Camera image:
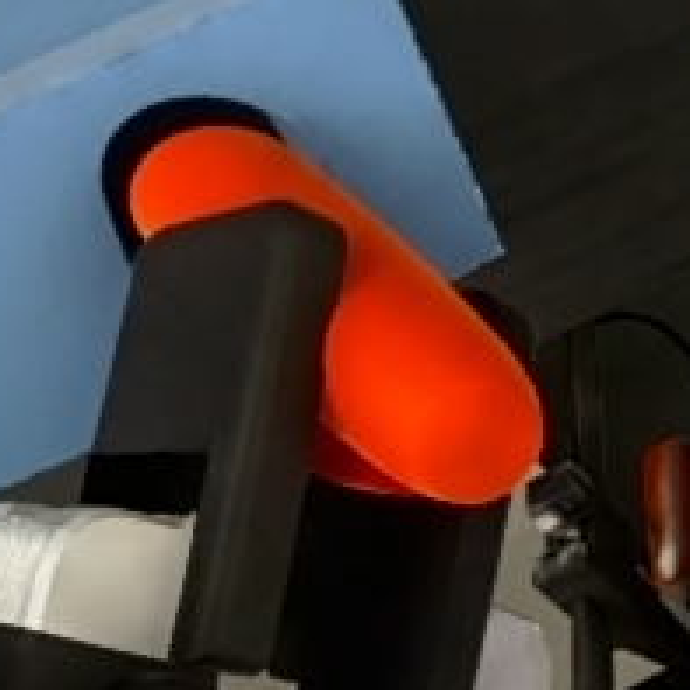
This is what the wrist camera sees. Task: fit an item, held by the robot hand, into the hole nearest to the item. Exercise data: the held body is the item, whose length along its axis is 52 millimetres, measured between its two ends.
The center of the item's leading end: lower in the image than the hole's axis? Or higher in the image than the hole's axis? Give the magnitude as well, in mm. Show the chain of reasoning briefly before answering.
Leading end at (222, 208), hole at (220, 202)
Gap along the axis ≈ 3.9 mm
Pushed straight in, it lands at (216, 202)
Its miss has a component of 0.8 px toward the top of the picture
Scale that way ≈ 9.04 px/mm
Offset = 0.8 / 9.04 = 0.1 mm
So: 0.1 mm higher
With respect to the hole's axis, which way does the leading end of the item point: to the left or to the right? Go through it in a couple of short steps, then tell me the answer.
Leading end at (222, 208)
50 mm back along its center line: (474, 446)
If it were straight, that would be at (338, 326)
The difference has a component of 153.0 px to the right
At about 12.97 px/mm, that's 153.0 / 12.97 = 11.8 mm
Its tail end leans asin(11.8 / 50) = 14° that way, so its leading end points to the left
So: Left
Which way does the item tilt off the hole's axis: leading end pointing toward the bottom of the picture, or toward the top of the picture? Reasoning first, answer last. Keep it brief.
Leading end at (222, 208)
50 mm back along its center line: (474, 446)
If it were straight, that would be at (338, 326)
The difference has a component of 143.2 px toward the bottom of the picture
At about 12.74 px/mm, that's 143.2 / 12.74 = 11.2 mm
Its tail end leans asin(11.2 / 50) = 13° that way, so its leading end points toward the top of the picture
So: Up
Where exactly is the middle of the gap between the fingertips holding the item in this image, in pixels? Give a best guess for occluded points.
(338, 277)
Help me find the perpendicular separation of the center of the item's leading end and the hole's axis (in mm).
0.4
